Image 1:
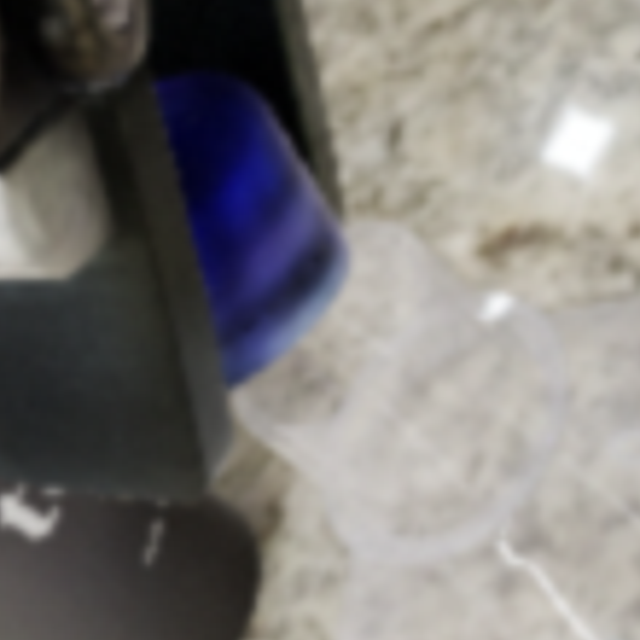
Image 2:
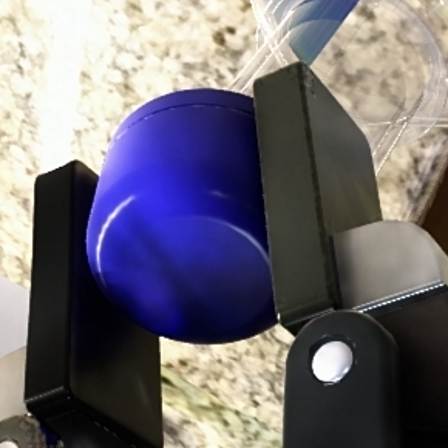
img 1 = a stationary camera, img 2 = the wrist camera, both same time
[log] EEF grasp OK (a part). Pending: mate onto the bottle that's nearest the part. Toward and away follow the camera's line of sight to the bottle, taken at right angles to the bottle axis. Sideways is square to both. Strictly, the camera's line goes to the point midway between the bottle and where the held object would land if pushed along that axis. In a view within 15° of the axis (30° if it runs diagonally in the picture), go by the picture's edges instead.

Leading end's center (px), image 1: [207, 324]
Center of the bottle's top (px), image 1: [326, 328]
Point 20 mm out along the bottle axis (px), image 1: [195, 220]
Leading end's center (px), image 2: [211, 178]
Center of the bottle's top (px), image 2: [294, 142]
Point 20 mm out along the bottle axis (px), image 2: [233, 228]
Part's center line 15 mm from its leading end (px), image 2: [199, 247]
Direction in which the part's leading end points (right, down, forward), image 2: [0.14, -0.55, 0.82]
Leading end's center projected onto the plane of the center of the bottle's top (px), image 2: [251, 127]
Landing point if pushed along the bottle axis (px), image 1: [290, 389]
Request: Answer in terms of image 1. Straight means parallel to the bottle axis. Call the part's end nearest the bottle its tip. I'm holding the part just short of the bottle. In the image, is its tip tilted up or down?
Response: Down
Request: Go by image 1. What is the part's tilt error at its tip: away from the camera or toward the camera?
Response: The tip is off by 10.7° toward the camera.
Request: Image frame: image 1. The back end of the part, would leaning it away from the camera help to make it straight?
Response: No
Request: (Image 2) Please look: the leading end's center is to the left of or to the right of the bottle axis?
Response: Left
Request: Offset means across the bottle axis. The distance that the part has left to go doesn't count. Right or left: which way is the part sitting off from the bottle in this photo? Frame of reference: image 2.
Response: left
